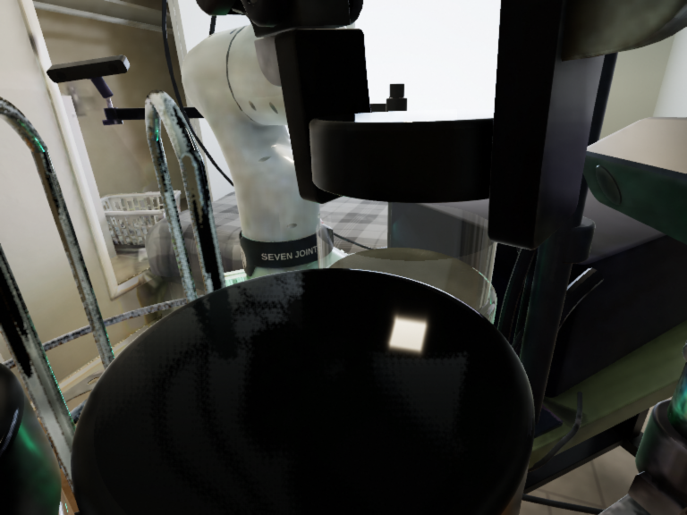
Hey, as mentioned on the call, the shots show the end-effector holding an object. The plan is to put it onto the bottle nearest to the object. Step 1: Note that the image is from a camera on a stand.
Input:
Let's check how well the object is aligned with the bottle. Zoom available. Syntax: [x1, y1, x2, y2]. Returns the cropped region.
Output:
[260, 40, 580, 360]
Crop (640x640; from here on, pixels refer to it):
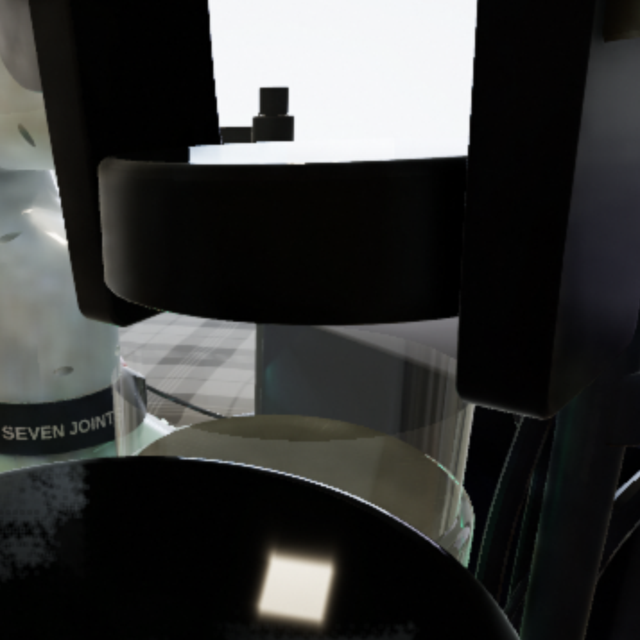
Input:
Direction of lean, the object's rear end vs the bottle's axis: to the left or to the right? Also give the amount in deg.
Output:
left, 0.2°
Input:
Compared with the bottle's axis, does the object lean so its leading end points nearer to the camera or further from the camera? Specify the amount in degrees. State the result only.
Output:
further, 0.2°
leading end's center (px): (315, 271)
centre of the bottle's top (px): (283, 470)
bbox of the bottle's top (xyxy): [127, 413, 447, 554]
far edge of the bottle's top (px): (287, 413)
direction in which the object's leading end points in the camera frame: [0.04, 0.92, 0.40]
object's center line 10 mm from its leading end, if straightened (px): (319, 173)
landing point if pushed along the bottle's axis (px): (306, 472)
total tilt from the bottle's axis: 0.3°
